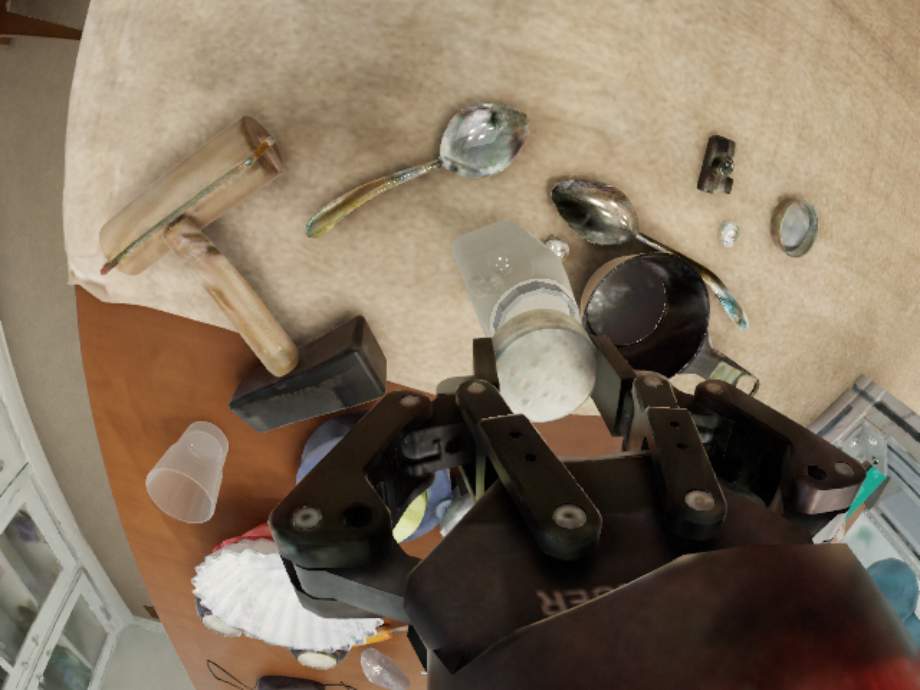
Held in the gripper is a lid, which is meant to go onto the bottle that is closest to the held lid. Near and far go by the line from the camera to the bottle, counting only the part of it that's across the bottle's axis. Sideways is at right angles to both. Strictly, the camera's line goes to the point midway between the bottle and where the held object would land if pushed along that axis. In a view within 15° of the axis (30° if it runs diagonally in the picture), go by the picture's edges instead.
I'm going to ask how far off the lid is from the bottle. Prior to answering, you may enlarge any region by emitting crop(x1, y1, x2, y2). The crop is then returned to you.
crop(460, 260, 620, 420)
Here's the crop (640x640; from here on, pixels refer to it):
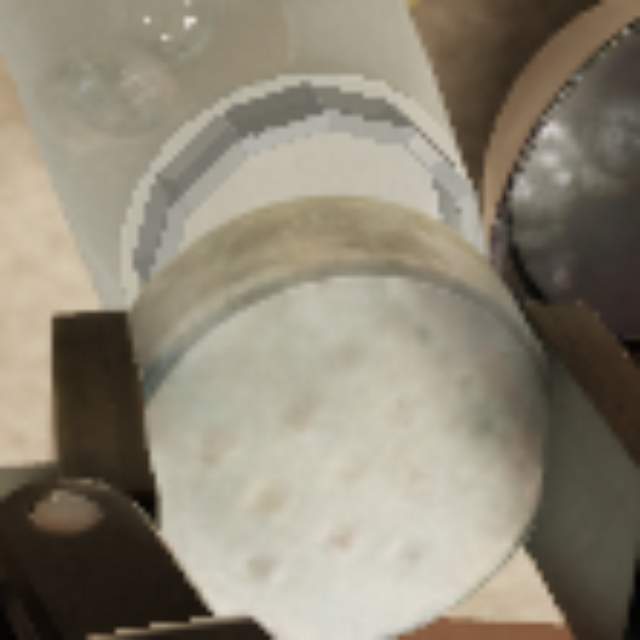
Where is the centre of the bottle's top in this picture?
(323, 280)
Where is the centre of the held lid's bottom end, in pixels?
(314, 384)
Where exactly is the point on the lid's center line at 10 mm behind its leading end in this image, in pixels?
(332, 439)
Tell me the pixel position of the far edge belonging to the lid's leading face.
(401, 534)
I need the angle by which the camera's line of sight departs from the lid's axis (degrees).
31.7
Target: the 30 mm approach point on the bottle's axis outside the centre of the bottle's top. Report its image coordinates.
(411, 424)
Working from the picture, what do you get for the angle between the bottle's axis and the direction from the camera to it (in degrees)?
28.8
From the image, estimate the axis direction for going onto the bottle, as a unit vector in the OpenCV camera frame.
[-0.10, -0.44, 0.89]
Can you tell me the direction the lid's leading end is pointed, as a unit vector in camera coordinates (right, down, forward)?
[-0.02, -0.48, 0.88]
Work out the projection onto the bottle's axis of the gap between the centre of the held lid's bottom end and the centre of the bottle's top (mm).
11
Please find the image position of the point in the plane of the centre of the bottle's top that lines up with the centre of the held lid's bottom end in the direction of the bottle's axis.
(286, 334)
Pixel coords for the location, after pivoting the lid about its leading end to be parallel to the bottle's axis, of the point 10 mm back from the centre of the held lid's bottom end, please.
(341, 435)
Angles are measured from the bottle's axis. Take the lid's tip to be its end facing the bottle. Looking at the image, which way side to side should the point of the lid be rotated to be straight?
Left
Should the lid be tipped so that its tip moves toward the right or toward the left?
Its tip should move toward the left.
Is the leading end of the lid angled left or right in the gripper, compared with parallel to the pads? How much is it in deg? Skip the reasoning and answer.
0.1° right
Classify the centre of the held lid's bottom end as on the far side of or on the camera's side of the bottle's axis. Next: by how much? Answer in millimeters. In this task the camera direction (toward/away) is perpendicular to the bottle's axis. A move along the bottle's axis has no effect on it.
3 mm to the far side
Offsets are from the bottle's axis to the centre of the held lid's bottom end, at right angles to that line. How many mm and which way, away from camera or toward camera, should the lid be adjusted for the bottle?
3 mm toward the camera.
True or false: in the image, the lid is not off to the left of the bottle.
False
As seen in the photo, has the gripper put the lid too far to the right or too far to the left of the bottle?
It has put it too far to the left.
